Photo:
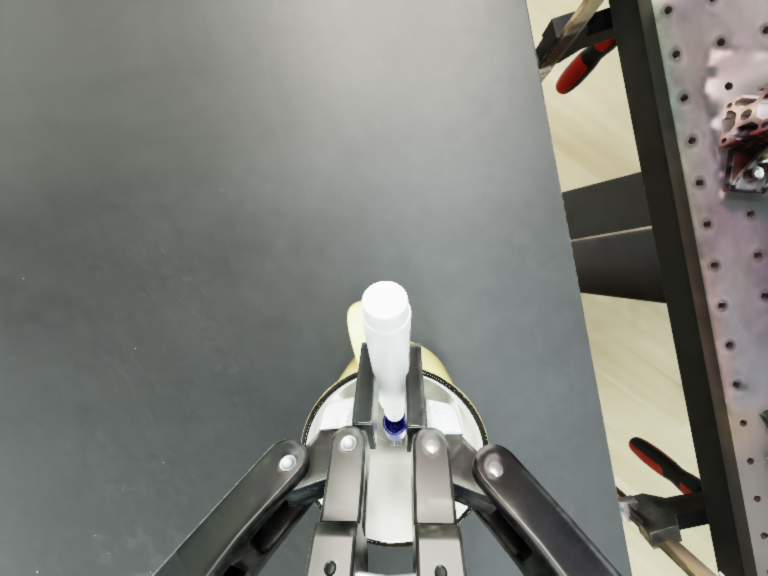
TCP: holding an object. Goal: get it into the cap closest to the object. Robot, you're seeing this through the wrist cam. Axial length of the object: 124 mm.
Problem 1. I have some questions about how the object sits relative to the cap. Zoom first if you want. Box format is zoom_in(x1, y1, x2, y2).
zoom_in(350, 350, 450, 450)
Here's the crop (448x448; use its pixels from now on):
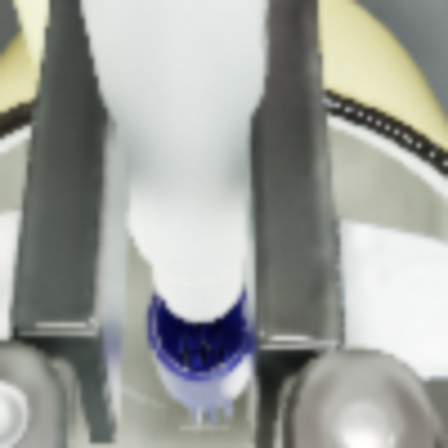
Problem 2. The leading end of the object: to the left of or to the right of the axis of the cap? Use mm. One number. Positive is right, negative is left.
0.3
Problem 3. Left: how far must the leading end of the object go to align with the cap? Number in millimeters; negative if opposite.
0.3
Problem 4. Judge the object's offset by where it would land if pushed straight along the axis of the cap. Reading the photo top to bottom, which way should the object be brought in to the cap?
Toward the bottom
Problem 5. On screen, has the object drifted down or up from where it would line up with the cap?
Up
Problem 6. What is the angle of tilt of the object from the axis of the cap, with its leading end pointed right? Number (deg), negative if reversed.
0
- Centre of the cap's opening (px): (200, 322)
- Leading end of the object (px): (199, 274)
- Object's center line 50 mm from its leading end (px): (188, 157)
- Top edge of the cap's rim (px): (199, 274)
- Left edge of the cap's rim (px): (154, 322)
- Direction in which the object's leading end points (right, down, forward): [0.05, 0.58, 0.81]
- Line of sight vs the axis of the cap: 12°
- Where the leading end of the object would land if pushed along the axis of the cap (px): (202, 308)
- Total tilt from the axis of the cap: 1°
